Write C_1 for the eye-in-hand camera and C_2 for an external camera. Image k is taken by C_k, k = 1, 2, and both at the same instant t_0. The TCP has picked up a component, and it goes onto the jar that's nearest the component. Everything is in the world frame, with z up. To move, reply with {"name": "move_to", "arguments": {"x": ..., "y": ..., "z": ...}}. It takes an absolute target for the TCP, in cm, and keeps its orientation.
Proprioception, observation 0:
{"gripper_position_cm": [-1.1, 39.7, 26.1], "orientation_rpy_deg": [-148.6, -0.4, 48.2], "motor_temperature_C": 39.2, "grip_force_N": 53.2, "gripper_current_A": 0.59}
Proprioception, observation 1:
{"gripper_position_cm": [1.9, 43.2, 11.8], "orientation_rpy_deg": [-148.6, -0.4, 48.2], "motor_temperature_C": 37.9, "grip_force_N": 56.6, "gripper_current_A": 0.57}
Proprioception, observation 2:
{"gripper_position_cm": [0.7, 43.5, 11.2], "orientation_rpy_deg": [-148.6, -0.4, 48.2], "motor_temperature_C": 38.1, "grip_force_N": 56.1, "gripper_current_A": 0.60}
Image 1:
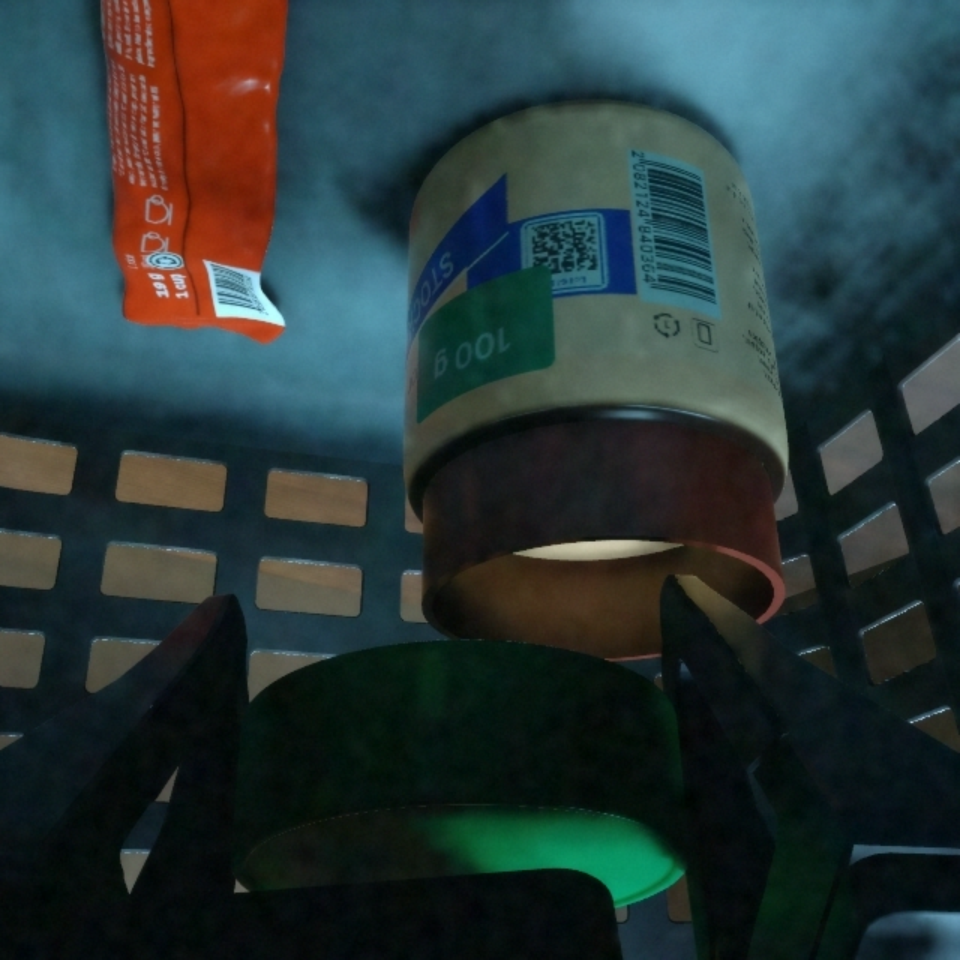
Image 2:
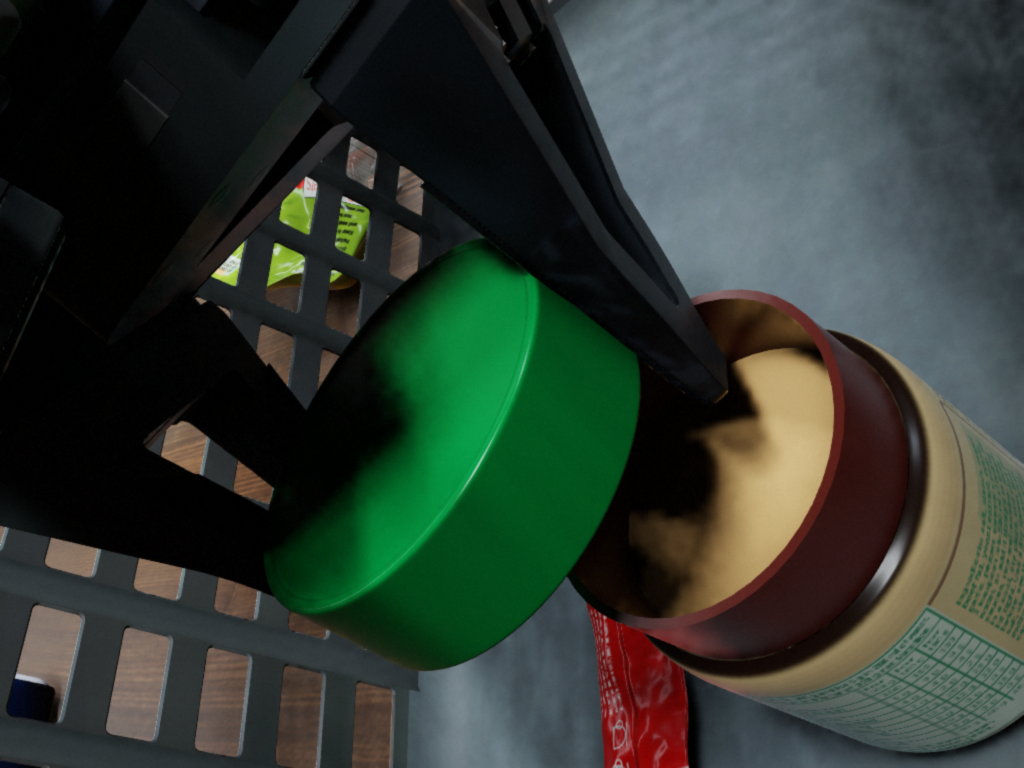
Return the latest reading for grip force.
56.1 N
